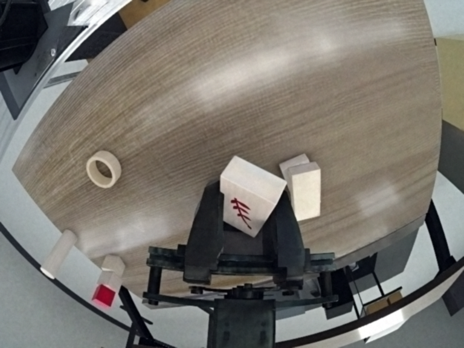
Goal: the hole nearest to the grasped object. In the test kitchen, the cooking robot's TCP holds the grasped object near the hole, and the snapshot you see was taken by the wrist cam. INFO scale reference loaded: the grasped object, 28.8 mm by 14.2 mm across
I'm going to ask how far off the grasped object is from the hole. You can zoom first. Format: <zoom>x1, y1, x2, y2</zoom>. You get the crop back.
<zoom>190, 140, 300, 250</zoom>
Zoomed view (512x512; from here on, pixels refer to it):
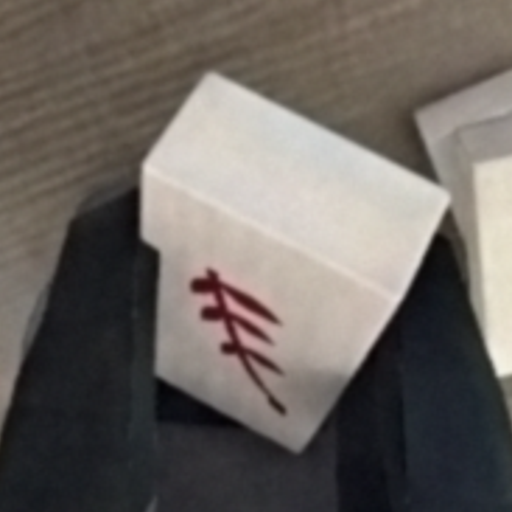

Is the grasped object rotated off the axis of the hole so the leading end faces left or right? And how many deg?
0°

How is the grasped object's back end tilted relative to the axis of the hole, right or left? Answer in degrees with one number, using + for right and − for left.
0

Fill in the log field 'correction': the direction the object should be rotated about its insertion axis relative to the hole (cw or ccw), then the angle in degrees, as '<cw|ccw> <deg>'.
ccw 27

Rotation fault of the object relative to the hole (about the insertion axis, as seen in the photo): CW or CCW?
CW

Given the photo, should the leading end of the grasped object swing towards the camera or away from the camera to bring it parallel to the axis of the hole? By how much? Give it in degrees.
1° towards

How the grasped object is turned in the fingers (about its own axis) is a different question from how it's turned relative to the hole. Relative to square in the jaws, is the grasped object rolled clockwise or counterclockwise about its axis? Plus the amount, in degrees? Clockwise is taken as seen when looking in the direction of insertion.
27° clockwise

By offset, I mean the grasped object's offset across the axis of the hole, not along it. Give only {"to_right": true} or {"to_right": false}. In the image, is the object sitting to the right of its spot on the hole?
{"to_right": true}
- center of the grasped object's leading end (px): [239, 373]
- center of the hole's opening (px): [226, 371]
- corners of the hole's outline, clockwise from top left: [127, 311], [327, 325], [328, 431], [118, 419]
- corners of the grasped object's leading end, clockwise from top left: [181, 293], [340, 379], [300, 455], [136, 365]
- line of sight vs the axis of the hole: 20°
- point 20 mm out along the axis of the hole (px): [240, 324]
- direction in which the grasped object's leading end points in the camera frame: [-0.06, 0.52, 0.85]
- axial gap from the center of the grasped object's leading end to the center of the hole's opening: 1.7 mm
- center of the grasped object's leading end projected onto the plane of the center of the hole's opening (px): [238, 376]
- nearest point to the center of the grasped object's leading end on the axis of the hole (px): [227, 368]
